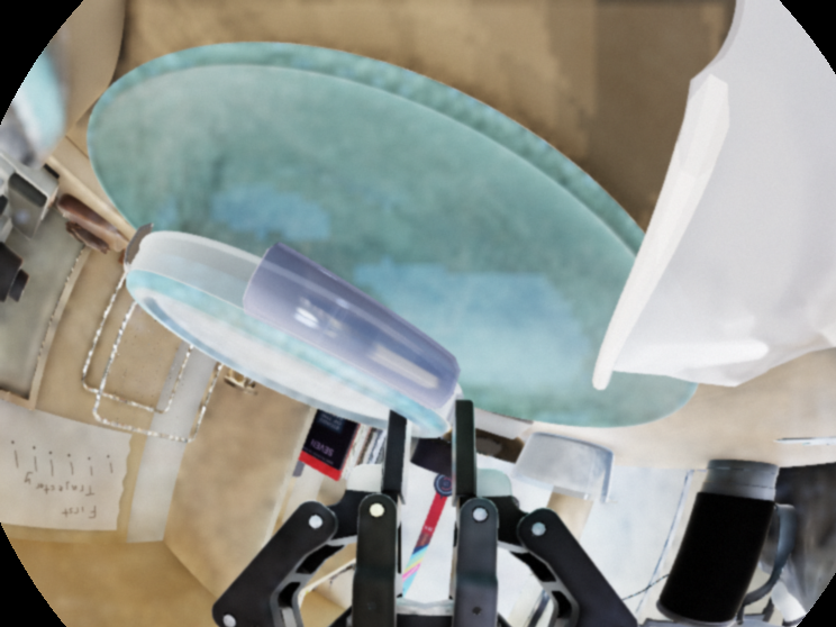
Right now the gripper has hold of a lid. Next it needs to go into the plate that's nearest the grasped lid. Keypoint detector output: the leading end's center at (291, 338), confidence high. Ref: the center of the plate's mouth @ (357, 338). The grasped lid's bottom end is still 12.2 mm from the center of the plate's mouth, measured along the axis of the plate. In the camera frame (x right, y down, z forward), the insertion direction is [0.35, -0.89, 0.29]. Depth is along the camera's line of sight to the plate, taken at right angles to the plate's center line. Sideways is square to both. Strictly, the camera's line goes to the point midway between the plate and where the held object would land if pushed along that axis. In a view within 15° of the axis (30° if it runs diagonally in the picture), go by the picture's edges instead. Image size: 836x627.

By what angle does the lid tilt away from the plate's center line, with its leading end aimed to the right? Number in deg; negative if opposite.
-1
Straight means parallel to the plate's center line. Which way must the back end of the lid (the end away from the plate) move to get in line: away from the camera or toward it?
Away from the camera
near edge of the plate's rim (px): (561, 192)
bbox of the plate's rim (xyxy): [102, 71, 684, 426]
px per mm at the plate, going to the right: 2.1
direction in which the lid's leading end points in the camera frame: [0.28, -0.86, 0.42]
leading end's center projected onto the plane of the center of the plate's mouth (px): (302, 315)
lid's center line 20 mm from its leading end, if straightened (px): (274, 376)
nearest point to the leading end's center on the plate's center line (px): (347, 362)
